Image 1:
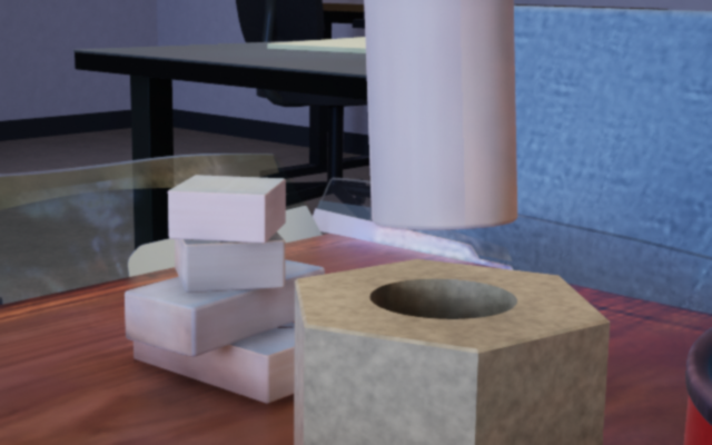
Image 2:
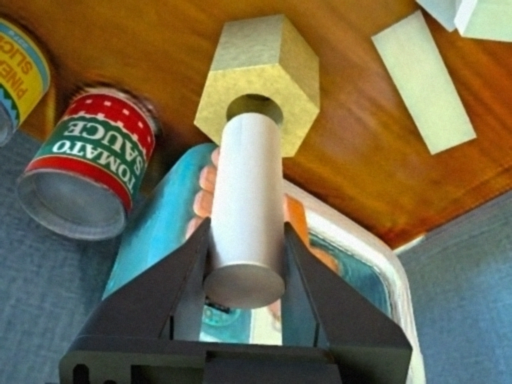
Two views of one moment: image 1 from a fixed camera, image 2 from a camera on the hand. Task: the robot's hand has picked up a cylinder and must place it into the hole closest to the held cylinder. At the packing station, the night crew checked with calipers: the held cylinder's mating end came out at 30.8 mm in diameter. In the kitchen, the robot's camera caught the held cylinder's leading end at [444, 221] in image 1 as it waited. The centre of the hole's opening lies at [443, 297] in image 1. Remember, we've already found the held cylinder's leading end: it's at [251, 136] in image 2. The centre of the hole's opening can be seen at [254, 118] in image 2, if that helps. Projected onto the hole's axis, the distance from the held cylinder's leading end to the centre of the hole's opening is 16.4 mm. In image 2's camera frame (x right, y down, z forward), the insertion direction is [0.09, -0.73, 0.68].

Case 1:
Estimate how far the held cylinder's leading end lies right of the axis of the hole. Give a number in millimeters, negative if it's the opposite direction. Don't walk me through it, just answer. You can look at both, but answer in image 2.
0.0
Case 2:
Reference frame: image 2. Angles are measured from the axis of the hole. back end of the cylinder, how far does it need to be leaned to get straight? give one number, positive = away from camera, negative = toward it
+3.6°
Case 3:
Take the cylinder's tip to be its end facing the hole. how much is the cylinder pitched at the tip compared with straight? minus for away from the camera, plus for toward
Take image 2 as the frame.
-3.6°
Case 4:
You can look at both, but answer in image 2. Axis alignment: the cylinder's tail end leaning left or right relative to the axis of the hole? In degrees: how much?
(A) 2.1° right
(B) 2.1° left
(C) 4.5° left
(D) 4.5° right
D
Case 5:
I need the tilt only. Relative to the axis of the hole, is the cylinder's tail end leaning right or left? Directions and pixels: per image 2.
right
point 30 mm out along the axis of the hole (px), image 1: [447, 156]
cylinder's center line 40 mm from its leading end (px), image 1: [440, 26]
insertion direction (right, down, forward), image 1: [-0.01, 0.98, 0.21]
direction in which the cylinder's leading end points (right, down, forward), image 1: [0.03, 0.99, 0.12]
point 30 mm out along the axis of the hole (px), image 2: [248, 154]
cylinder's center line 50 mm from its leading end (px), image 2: [250, 206]
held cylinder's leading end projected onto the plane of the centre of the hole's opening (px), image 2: [254, 117]
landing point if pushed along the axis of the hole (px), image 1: [442, 297]
